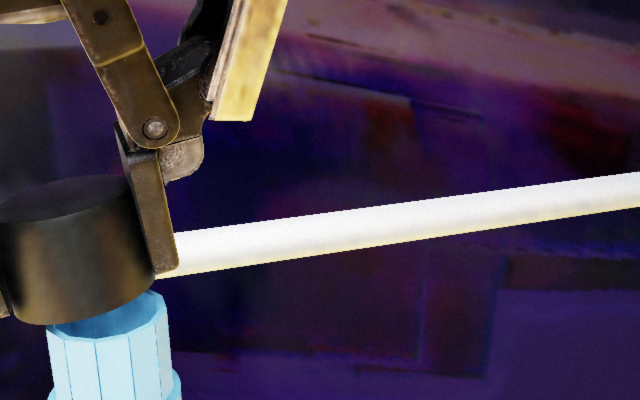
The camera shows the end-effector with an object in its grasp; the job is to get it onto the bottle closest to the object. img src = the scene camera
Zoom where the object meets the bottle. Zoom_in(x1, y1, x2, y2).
zoom_in(0, 110, 290, 400)
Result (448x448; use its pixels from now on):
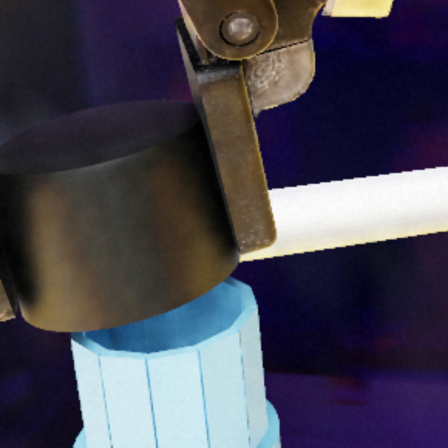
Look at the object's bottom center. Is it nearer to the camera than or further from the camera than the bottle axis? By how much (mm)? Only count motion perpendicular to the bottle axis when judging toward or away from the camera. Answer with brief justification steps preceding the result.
Bottom at [133, 278], bottle at [164, 310]
Gap along the axis ≈ 5.4 mm
Pushed straight on, it lands at [137, 306]
Its miss has a component of 8.8 px further from the camera
Scale that way ≈ 2.66 px/mm
Offset = 8.8 / 2.66 = 3.3 mm
So: further, 3.3 mm
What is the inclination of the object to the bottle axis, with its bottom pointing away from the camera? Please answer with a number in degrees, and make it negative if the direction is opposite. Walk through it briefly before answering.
Bottom at [133, 278]
20 mm back along its center line: [103, 172]
If it were straight, that would be at [120, 172]
The difference has a component of 3.2 px further from the camera
At about 2.12 px/mm, that's 3.2 / 2.12 = 1.5 mm
Its rear end leans asin(1.5 / 20) = 4° that way, so its bottom points nearer to the camera
So: -4
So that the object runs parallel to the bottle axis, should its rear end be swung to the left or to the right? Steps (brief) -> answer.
Bottom at [133, 278]
20 mm back along its center line: [103, 172]
If it were straight, that would be at [120, 172]
The difference has a component of 16.4 px to the left
At about 6.26 px/mm, that's 16.4 / 6.26 = 2.6 mm
Its rear end leans asin(2.6 / 20) = 7° that way, so its bottom points to the right
So: right
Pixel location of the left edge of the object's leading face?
[21, 309]
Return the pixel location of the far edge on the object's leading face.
[131, 241]
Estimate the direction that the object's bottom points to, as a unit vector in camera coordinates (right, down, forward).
[0.15, 0.94, 0.32]
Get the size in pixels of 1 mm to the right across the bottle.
6.0
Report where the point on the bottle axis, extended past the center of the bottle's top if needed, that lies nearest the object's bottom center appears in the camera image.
[161, 283]
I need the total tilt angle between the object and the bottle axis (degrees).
9 degrees
